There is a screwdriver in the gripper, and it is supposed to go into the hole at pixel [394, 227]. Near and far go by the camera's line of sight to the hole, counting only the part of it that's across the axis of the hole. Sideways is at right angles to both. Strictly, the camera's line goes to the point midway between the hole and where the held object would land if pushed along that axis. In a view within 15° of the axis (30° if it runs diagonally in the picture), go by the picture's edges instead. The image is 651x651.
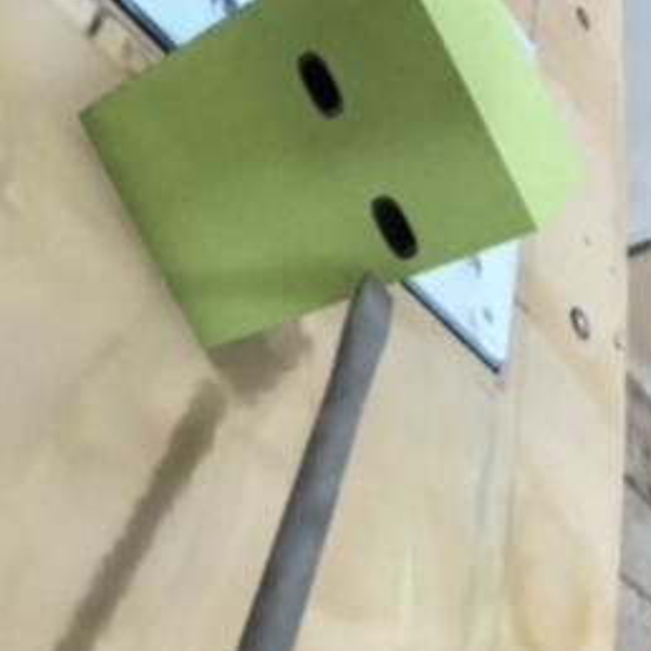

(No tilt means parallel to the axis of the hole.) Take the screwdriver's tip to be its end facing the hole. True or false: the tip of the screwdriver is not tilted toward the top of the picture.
False
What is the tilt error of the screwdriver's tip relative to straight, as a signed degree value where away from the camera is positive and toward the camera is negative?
+4°
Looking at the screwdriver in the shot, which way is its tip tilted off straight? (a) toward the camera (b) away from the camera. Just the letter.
b
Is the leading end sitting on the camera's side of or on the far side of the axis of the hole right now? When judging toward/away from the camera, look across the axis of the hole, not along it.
Far side
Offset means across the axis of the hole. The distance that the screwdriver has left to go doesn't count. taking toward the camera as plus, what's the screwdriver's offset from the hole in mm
-8 mm
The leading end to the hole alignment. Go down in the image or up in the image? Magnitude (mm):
Up, 5 mm
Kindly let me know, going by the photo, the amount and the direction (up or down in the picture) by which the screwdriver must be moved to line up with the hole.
Up, 5 mm
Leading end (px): [380, 284]
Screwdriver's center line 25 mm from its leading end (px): [349, 383]
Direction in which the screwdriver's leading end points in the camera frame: [0.16, -0.47, 0.87]
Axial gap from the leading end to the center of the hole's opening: 2 mm
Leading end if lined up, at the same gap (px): [388, 232]
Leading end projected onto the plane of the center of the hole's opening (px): [386, 279]
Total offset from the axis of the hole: 10 mm
